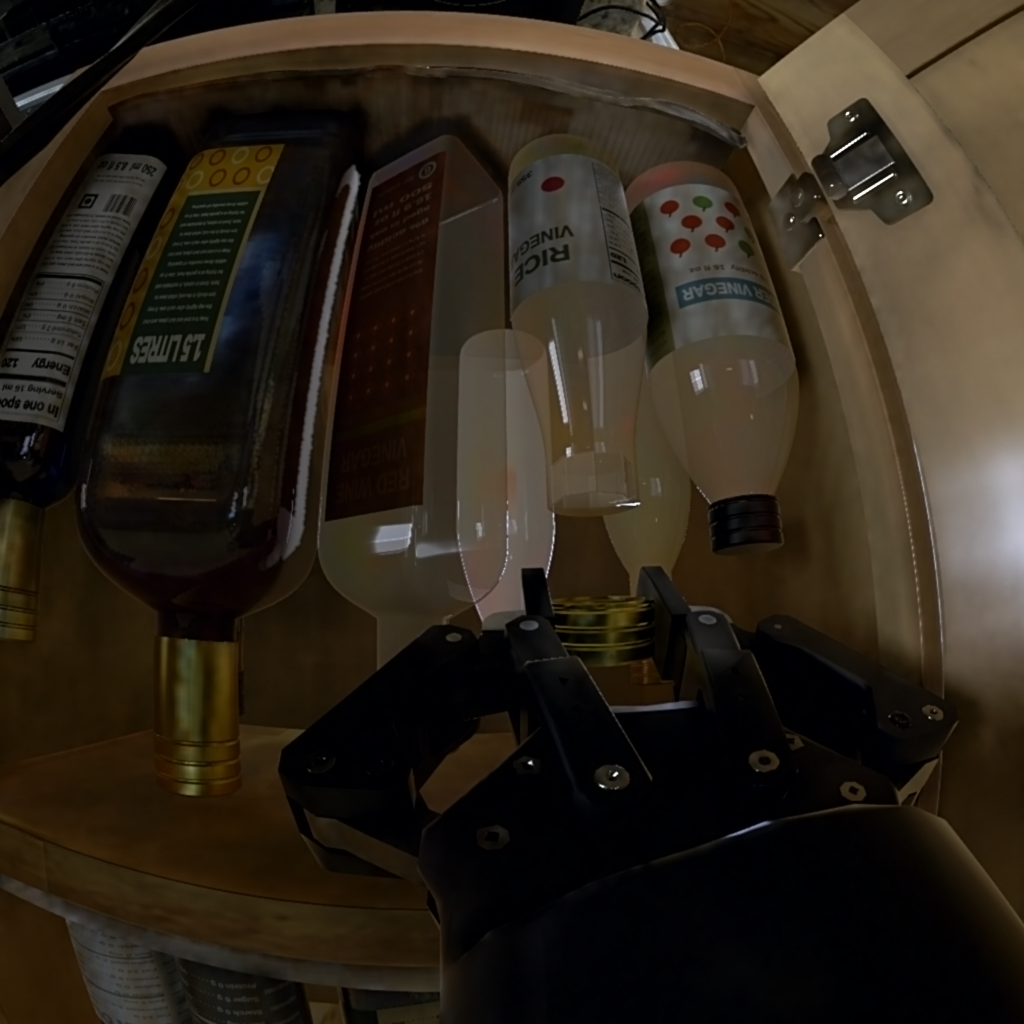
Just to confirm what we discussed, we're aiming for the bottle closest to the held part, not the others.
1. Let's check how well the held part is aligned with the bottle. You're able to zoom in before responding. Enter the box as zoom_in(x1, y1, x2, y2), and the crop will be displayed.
zoom_in(410, 420, 690, 700)
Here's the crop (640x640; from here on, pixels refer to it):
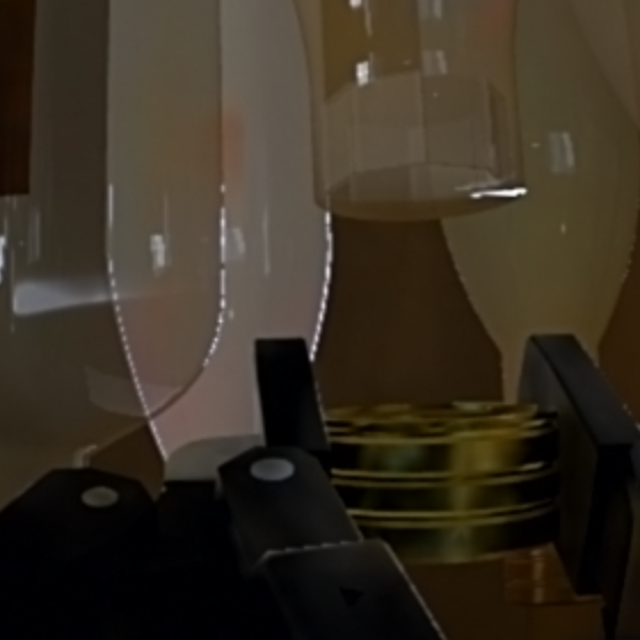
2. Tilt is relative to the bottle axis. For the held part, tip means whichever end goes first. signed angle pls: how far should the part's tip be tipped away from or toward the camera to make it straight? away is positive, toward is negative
+8°
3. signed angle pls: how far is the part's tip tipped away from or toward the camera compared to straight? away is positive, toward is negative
-8°
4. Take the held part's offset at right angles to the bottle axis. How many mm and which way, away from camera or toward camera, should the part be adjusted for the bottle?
15 mm away from the camera.
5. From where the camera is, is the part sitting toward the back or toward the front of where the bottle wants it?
front
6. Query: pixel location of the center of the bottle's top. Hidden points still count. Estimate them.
(419, 195)
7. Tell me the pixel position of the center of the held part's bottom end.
(431, 410)
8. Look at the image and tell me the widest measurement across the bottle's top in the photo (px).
212
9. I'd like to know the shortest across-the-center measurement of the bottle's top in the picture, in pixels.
53
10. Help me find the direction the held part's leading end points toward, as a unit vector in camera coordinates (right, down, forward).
[-0.02, -0.99, 0.11]
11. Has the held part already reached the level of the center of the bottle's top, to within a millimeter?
no
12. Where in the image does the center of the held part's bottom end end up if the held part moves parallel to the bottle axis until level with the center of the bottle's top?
(419, 169)
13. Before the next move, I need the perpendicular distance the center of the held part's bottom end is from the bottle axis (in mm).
15
